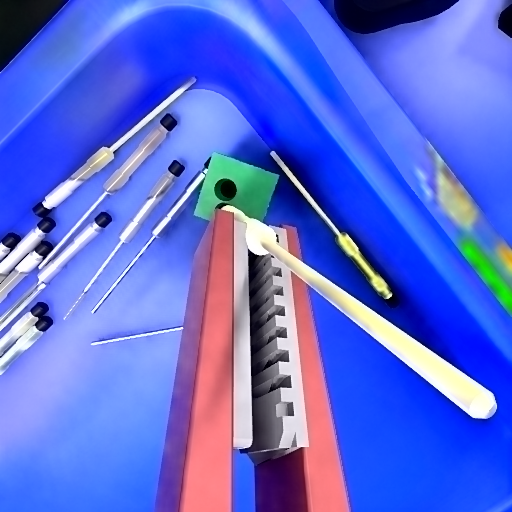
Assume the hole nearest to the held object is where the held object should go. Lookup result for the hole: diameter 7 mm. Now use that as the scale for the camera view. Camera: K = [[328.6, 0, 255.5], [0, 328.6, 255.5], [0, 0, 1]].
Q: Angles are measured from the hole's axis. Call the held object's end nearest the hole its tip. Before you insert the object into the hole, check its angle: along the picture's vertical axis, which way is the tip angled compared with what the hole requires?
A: Up
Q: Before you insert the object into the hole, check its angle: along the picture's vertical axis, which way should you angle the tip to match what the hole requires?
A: Down
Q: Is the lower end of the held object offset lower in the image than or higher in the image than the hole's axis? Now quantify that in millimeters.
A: Lower, 7 mm
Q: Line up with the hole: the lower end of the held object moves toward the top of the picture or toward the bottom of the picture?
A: Up
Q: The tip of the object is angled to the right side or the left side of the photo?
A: It is angled to the left side.
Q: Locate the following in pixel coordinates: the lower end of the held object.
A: [223, 211]
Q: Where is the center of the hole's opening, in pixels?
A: [225, 189]
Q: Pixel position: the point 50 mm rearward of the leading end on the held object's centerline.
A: [276, 251]
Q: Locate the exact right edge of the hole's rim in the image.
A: [236, 189]
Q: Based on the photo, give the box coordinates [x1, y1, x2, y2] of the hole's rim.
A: [214, 178, 236, 201]
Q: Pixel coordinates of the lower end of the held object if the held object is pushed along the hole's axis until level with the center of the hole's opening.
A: [223, 211]
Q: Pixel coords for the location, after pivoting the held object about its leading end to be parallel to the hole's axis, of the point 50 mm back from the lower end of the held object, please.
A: [207, 233]
